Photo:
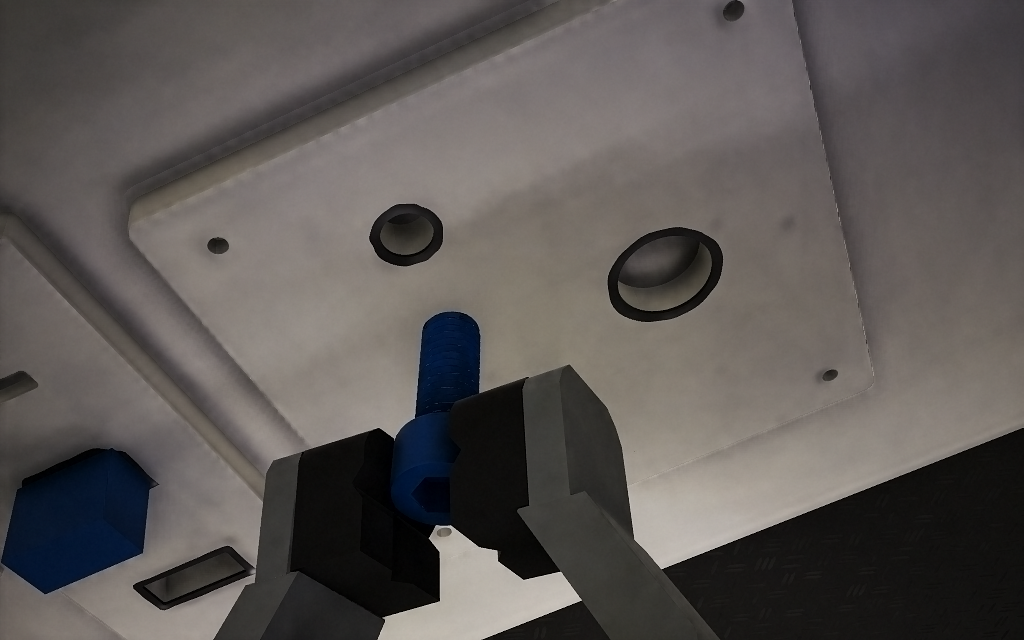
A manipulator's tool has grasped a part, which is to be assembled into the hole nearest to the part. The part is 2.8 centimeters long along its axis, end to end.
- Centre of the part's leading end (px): [451, 332]
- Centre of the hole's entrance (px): [407, 235]
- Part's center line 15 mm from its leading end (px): [447, 413]
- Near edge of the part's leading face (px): [447, 311]
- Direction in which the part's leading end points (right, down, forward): [-0.01, -0.69, 0.73]
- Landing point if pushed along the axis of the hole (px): [421, 192]

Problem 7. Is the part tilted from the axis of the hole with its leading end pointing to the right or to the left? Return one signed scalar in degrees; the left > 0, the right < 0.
-10.3

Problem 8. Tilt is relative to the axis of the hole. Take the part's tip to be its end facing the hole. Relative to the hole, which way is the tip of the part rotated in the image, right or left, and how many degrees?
Right, 10.3 degrees

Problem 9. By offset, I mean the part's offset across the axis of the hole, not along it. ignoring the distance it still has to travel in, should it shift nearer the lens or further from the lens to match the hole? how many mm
further from the lens, 8.0 mm

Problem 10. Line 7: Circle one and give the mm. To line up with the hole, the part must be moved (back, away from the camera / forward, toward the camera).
Back, away from the camera, 8.0 mm

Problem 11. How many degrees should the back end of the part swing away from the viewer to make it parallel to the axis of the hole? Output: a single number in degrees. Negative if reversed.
-1.3
